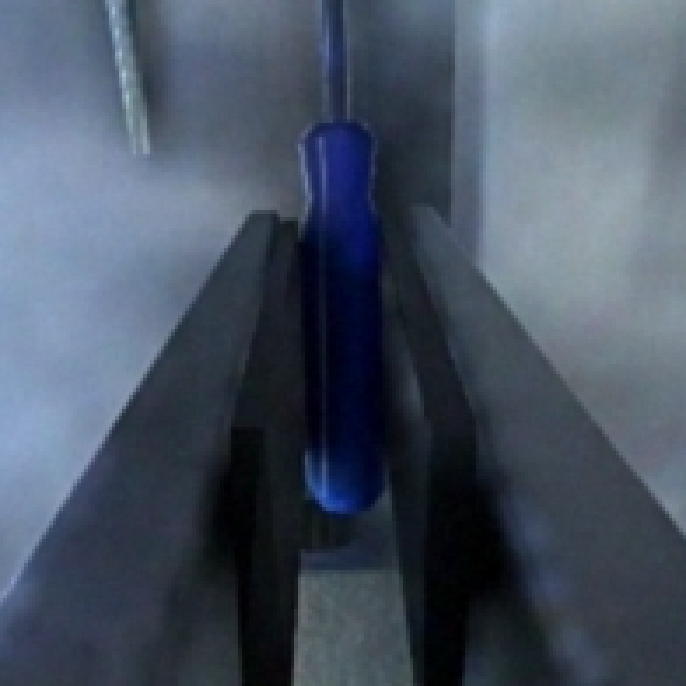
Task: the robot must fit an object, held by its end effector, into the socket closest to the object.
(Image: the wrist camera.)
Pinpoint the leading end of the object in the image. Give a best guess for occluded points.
(349, 501)
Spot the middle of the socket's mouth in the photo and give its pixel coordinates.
(318, 523)
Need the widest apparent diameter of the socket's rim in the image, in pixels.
91 px
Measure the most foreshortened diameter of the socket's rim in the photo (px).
53 px
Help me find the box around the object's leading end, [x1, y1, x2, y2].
[314, 488, 384, 516]
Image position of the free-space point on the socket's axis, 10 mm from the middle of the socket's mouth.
(315, 460)
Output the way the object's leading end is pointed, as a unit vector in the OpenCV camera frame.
[0.04, 0.99, 0.16]
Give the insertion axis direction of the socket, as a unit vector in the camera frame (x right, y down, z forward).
[0.04, 0.94, 0.33]
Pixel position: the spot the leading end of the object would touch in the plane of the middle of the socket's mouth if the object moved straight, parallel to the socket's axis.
(350, 523)
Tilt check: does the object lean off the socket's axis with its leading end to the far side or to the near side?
Near side
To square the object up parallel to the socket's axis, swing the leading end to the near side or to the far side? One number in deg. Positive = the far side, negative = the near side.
10
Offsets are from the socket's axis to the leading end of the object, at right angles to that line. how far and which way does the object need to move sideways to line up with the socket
4.4 mm left
